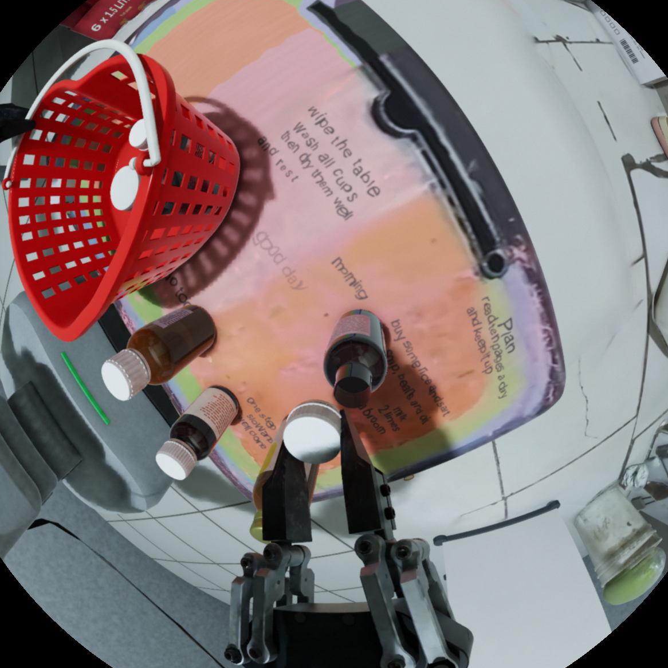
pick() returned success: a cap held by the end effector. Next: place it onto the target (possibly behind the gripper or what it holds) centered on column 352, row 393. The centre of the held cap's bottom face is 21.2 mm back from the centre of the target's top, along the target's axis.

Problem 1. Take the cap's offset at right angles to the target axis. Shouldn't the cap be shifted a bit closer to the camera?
Yes

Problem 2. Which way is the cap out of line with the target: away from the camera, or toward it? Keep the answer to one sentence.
It is out of line away from the camera.

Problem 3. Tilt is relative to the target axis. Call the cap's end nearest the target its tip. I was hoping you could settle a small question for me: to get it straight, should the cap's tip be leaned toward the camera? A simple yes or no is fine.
Yes

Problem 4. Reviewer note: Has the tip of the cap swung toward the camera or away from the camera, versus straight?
The tip has swung 6.5° away from the camera.

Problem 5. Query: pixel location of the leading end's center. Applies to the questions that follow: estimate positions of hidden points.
[317, 423]

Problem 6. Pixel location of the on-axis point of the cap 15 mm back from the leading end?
[312, 440]

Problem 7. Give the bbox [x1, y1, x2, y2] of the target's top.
[333, 376, 371, 408]

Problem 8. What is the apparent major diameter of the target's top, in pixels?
38 px

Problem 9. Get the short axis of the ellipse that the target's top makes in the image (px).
31 px

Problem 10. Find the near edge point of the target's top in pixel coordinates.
[355, 376]

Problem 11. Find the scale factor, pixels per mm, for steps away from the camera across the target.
1.5

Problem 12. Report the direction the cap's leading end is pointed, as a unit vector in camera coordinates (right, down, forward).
[0.10, -0.21, 0.97]

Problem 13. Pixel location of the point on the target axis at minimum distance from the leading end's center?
[349, 416]

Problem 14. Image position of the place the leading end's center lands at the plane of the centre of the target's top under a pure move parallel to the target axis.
[324, 399]

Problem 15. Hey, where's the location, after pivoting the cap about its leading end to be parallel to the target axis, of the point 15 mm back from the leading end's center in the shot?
[312, 443]
